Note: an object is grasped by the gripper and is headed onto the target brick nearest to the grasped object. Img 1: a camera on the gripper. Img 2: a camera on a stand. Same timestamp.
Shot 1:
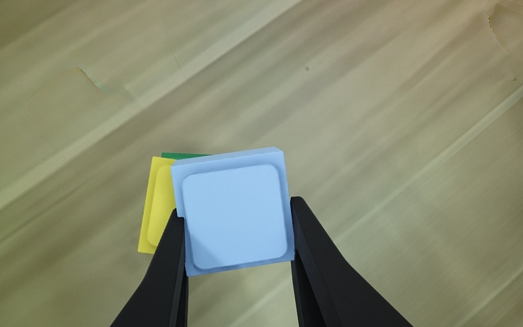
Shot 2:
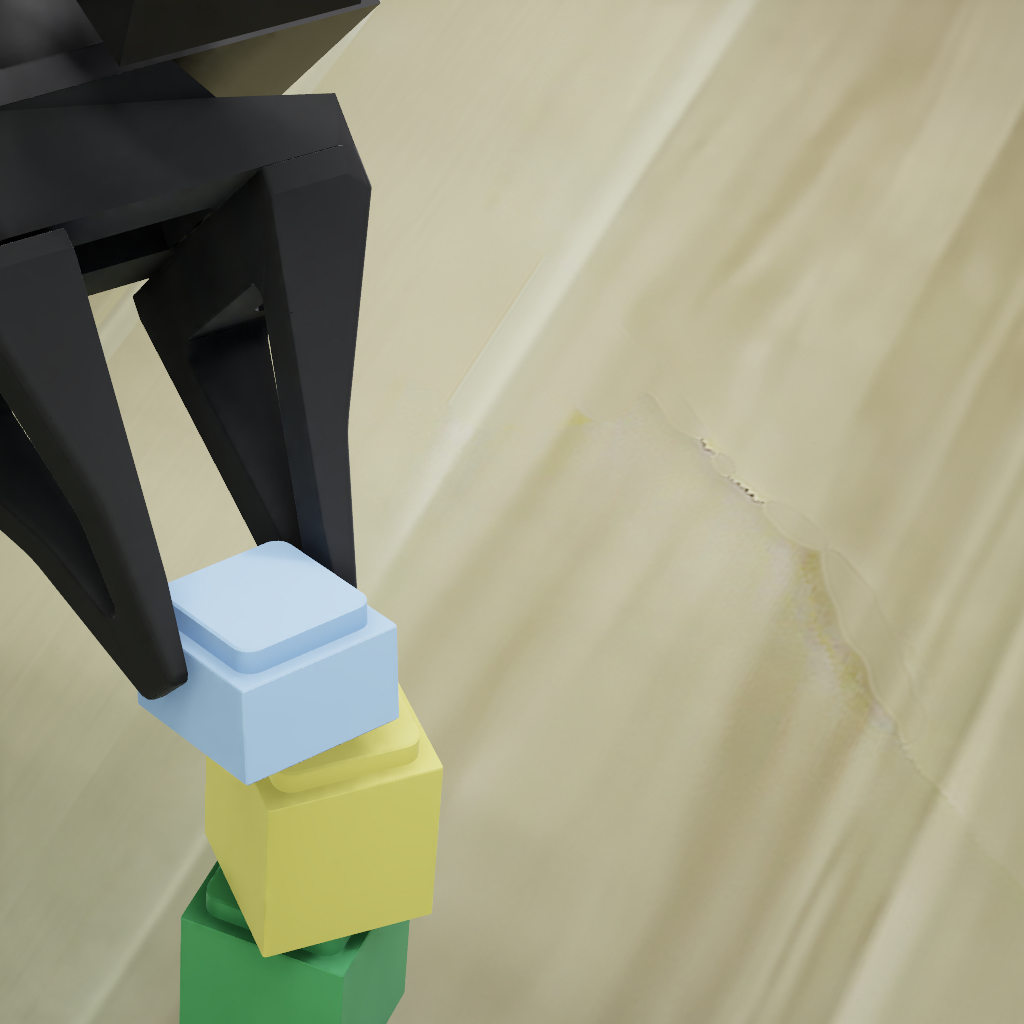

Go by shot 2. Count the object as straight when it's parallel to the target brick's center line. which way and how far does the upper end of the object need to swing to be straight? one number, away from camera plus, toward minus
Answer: -12°
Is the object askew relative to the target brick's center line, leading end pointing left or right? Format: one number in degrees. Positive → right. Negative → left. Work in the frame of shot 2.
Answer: 4
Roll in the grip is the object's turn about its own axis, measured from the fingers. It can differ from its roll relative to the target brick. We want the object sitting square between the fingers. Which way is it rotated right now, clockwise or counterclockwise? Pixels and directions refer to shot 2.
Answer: Right now it's rotated counterclockwise, by 6°.
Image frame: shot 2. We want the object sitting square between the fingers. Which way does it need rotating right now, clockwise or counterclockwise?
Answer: It needs rotating clockwise, by 6°.
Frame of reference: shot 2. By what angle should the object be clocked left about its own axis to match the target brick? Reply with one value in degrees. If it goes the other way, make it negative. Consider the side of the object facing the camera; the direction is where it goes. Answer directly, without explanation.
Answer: 16
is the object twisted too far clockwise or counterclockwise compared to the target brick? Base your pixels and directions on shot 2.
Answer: counterclockwise
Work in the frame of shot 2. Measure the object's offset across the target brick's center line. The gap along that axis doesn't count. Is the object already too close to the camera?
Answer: Yes
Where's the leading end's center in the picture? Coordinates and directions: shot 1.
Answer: x=232, y=202
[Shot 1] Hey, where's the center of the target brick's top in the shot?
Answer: x=193, y=209
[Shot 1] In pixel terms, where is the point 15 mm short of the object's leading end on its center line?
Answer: x=234, y=211
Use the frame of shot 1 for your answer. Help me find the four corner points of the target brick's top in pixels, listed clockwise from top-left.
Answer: x=158, y=162, x=239, y=174, x=228, y=255, x=145, y=245
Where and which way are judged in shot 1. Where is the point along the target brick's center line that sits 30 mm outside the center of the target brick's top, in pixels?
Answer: x=194, y=204
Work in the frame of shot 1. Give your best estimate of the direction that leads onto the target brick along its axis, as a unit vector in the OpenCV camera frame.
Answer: [-0.14, 0.12, 0.98]
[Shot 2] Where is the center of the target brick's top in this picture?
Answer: x=325, y=706
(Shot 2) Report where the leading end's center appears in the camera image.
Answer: x=268, y=713
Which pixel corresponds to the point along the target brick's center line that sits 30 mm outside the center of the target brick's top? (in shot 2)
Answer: x=331, y=580
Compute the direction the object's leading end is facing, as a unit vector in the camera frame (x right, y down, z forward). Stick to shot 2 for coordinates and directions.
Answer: [0.01, 0.86, 0.51]
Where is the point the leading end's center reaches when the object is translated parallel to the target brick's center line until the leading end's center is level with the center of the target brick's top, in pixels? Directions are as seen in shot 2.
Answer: x=267, y=735
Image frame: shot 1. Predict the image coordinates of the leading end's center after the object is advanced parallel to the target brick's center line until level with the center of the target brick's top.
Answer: x=230, y=203
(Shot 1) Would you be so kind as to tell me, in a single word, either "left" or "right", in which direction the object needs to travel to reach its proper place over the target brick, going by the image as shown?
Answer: left
